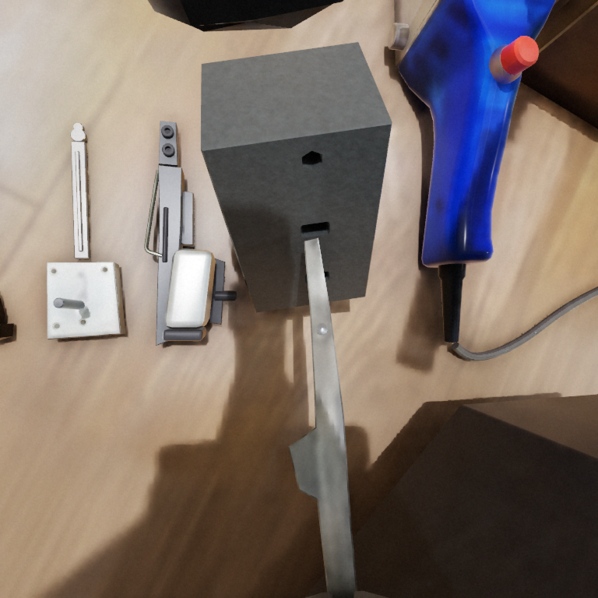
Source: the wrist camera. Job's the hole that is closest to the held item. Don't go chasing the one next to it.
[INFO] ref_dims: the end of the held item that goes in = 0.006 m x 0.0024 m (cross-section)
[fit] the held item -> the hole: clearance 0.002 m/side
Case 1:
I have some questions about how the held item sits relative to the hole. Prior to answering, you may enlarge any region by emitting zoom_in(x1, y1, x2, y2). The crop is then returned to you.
zoom_in(260, 190, 370, 300)
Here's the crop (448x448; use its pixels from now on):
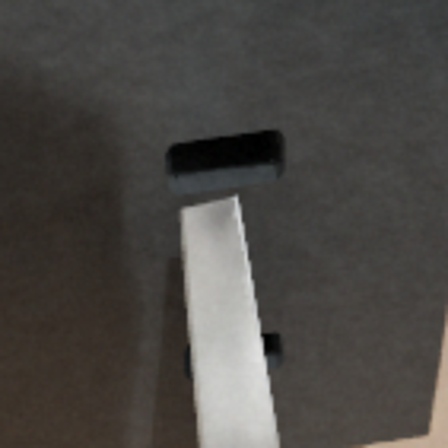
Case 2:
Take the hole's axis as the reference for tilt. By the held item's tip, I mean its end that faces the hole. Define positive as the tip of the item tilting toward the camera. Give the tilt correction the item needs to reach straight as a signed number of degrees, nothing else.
-8
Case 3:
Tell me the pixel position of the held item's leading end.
(209, 203)
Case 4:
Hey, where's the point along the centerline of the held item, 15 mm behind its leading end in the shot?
(224, 365)
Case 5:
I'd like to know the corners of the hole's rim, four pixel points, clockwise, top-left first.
(164, 145), (284, 127), (284, 179), (168, 196)
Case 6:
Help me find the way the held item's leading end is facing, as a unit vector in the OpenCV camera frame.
[-0.07, -0.91, 0.40]
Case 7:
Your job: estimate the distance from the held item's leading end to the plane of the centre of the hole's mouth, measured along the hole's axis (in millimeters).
3.9
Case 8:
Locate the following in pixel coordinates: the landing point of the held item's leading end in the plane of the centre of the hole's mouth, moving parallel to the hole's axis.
(202, 168)
